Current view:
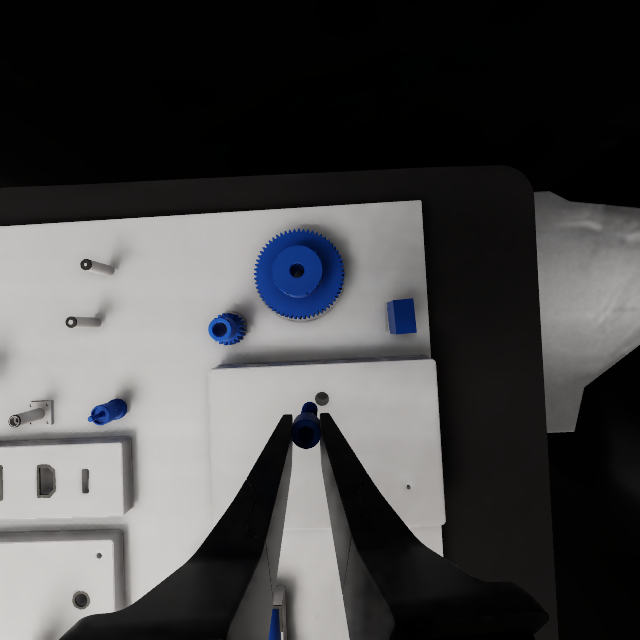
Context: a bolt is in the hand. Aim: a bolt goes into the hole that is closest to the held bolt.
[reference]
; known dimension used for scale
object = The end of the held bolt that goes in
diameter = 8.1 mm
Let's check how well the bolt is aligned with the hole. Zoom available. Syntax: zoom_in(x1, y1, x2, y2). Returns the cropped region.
zoom_in(260, 370, 360, 470)
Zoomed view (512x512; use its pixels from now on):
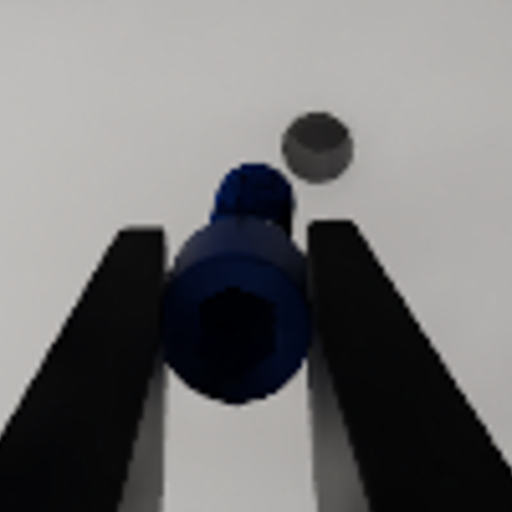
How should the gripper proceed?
Swing the bolt's tail end 4° up in the image, pivoting on its leading end. Shift the bolt 6 mm right and 4 mm down in the image. Then guide it straight in.
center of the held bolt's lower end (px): (255, 199)
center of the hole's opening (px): (318, 147)
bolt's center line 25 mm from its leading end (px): (236, 312)
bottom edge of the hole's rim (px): (318, 183)
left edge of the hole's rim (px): (282, 146)
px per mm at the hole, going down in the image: 7.9
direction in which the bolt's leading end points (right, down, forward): [0.02, -0.03, 1.00]
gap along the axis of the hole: 33 mm
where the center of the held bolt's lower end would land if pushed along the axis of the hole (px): (273, 117)
